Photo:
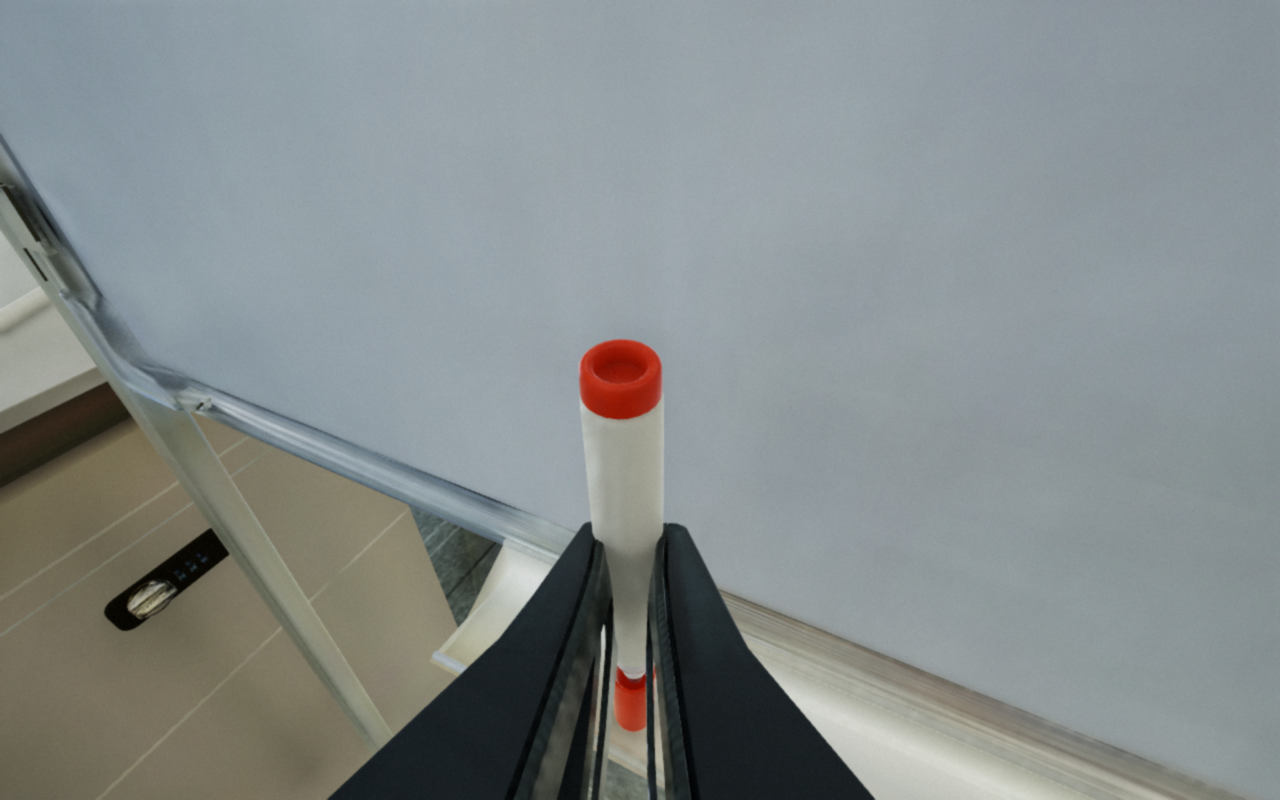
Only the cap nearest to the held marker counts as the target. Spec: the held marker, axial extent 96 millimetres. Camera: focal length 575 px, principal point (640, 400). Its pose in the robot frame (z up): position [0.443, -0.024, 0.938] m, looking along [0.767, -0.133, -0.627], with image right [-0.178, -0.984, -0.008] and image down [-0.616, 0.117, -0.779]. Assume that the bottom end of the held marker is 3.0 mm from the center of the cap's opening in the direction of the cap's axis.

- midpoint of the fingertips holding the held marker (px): (629, 555)
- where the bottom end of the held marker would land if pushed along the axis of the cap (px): (635, 685)
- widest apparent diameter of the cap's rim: 37 px
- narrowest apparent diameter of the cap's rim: 36 px

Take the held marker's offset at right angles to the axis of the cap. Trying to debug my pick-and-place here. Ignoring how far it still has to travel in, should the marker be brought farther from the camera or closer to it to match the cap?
Farther

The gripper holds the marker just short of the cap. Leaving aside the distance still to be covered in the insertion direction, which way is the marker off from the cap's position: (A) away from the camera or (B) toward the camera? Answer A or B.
B
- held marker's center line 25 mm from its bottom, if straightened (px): (633, 622)

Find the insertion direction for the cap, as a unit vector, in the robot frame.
[0.00, 0.00, -1.00]

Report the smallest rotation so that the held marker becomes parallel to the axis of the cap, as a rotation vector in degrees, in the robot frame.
[1, 4, 0]
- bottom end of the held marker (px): (634, 679)
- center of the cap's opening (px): (633, 670)

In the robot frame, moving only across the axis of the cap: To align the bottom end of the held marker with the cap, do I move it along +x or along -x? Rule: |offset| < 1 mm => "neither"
+x

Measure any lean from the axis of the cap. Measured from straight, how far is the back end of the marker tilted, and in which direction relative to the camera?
4°, toward the camera

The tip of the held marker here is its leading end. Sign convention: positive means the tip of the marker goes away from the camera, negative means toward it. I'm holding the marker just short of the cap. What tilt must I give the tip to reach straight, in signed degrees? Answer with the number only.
-4
